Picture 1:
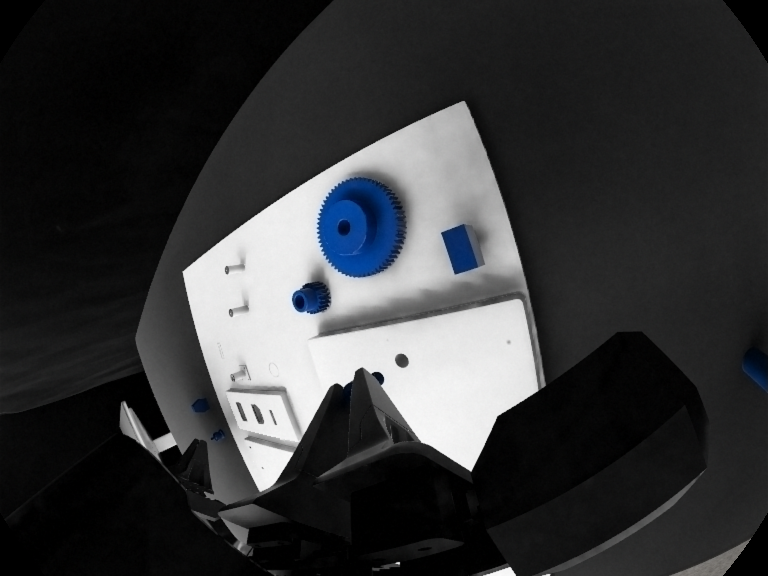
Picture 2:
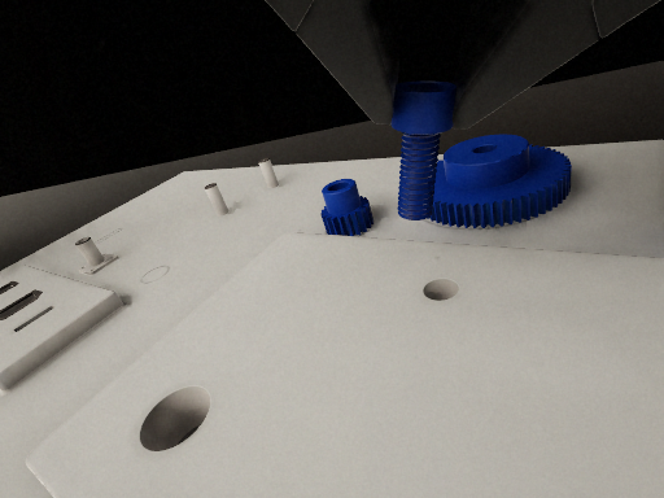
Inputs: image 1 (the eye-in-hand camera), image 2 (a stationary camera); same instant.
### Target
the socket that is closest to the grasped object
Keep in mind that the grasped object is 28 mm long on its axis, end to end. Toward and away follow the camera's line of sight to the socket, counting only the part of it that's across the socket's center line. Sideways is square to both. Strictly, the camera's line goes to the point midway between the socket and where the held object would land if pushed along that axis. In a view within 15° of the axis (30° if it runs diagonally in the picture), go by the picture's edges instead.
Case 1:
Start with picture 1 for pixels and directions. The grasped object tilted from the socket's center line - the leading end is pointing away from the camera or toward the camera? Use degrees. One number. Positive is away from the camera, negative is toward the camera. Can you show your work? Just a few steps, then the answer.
Leading end at (377,378)
10 mm back along its center line: (370,384)
If it were straight, that would be at (367,386)
The difference has a component of 3.4 px toward the camera
At about 1.44 px/mm, that's 3.4 / 1.44 = 2.4 mm
Its tail end leans asin(2.4 / 10) = 14° that way, so its leading end points away from the camera
Final answer: 14
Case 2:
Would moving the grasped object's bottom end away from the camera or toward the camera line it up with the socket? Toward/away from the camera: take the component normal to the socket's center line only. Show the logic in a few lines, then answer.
Picture 1: leading end at (377,378), socket at (401,360)
Picture 2: leading end at (414,212), socket at (440,288)
Let g be the gap along the axis, d the offset away from picture 1's camera, and s the offset downward in picture 1
s ≈ -0.1 mm
In picture 1 it looks 16.2 mm out along the axis: 0.58 g + 0.82 d = 16.2
In picture 2 it looks 18.7 mm out along the axis: 0.79 g - 0.01 d - 0.62 s = 18.7
Solving: g = 23.6 mm, d = 3.0 mm
Final answer: toward
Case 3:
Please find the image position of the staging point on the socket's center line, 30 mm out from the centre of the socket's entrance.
(374,380)
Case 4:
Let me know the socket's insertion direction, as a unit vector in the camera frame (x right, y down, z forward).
[0.51, -0.15, 0.85]
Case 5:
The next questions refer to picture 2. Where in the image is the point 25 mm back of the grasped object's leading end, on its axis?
(423,103)
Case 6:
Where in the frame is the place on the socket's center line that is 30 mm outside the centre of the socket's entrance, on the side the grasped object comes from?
(423,186)
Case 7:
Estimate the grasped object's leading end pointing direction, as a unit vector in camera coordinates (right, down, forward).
[0.04, 0.85, 0.53]
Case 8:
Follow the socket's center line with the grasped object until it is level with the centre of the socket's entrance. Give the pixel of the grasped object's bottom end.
(429,290)
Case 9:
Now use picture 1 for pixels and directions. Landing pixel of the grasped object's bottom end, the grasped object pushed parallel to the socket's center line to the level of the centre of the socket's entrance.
(398,363)
